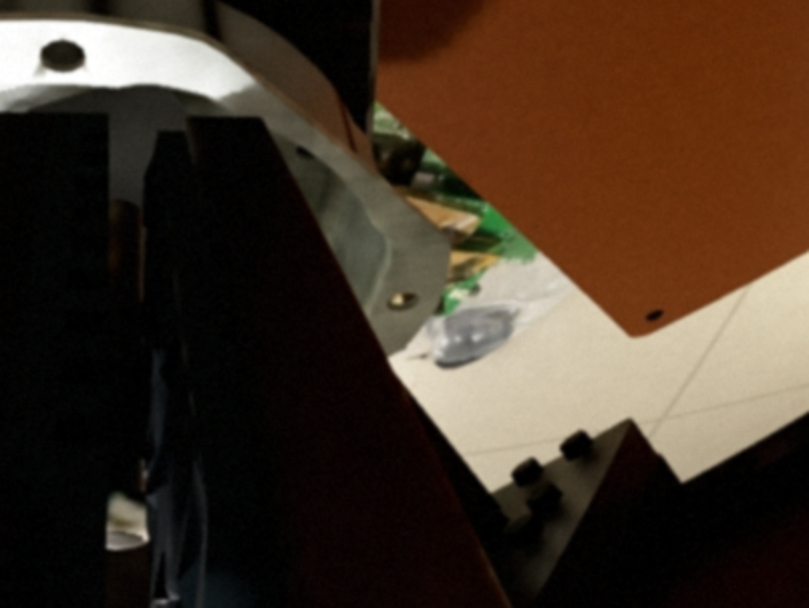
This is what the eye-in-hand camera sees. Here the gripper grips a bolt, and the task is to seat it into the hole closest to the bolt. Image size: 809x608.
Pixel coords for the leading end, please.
(118,208)
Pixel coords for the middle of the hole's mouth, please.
(63,56)
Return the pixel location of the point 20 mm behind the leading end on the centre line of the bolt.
(116,415)
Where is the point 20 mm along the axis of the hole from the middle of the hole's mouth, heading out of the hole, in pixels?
(55,220)
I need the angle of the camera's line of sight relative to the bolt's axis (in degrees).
53
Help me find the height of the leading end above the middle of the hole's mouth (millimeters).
17
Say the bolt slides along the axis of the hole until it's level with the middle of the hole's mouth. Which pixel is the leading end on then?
(116,69)
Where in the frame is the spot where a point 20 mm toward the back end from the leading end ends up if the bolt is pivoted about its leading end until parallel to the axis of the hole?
(120,415)
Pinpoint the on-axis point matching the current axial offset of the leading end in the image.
(56,196)
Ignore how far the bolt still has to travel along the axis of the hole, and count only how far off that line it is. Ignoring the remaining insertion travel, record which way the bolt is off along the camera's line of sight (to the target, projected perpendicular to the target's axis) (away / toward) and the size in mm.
Away, 2 mm
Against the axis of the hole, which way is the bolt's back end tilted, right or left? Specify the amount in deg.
1 degree left
